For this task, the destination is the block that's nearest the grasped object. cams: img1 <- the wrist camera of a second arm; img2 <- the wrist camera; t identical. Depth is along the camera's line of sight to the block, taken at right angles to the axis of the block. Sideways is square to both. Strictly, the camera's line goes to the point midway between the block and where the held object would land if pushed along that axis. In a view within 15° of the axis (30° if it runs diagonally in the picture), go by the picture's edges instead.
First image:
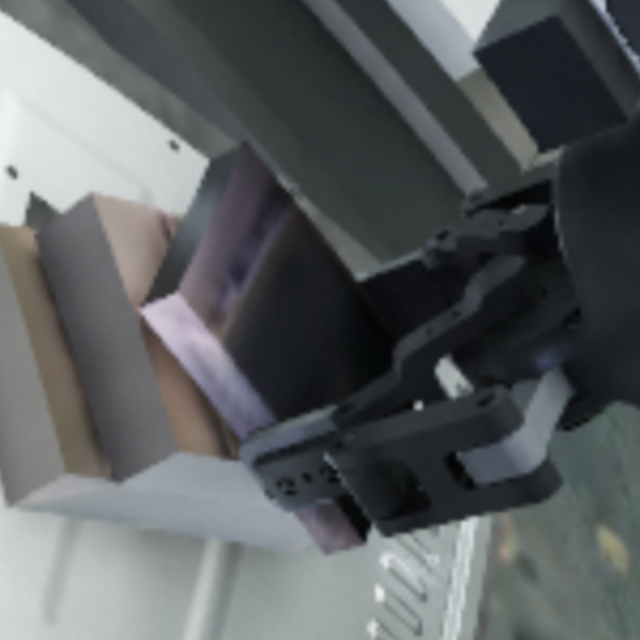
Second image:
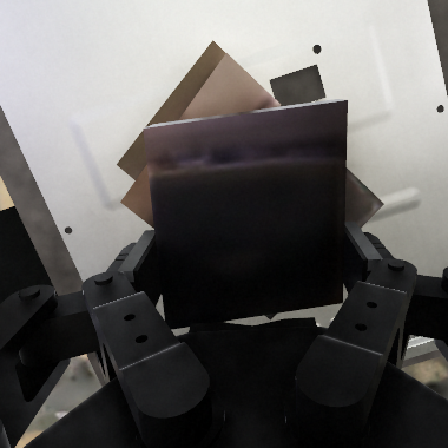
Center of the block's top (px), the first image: x=251, y=343
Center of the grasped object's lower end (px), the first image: x=271, y=352
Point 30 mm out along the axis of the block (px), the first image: x=318, y=304
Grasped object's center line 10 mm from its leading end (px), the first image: x=295, y=342
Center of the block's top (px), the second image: x=249, y=198
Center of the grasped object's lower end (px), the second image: x=249, y=211
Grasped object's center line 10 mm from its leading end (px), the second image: x=249, y=219
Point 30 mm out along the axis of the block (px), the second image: x=249, y=215
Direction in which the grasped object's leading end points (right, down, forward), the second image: [-0.04, -0.29, 0.96]
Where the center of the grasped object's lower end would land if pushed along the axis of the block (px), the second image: x=249, y=209
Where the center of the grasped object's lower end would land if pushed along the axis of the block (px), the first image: x=262, y=357

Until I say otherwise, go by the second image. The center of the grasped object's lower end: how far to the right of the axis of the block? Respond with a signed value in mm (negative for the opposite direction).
-0.4

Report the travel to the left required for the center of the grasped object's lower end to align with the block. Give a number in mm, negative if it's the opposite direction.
-0.4

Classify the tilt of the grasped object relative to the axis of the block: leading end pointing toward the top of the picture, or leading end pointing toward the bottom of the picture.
Up

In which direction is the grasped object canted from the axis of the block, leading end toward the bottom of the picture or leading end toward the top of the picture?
Up

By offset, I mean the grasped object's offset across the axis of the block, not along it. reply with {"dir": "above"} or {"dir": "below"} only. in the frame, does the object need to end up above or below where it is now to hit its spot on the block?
{"dir": "above"}

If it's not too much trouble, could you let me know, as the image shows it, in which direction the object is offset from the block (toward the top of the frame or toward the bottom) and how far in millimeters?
Toward the bottom of the frame, 4.8 mm

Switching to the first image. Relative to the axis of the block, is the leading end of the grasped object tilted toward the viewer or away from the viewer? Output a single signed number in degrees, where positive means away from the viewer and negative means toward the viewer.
-1.7

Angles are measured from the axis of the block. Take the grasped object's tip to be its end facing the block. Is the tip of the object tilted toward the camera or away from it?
toward
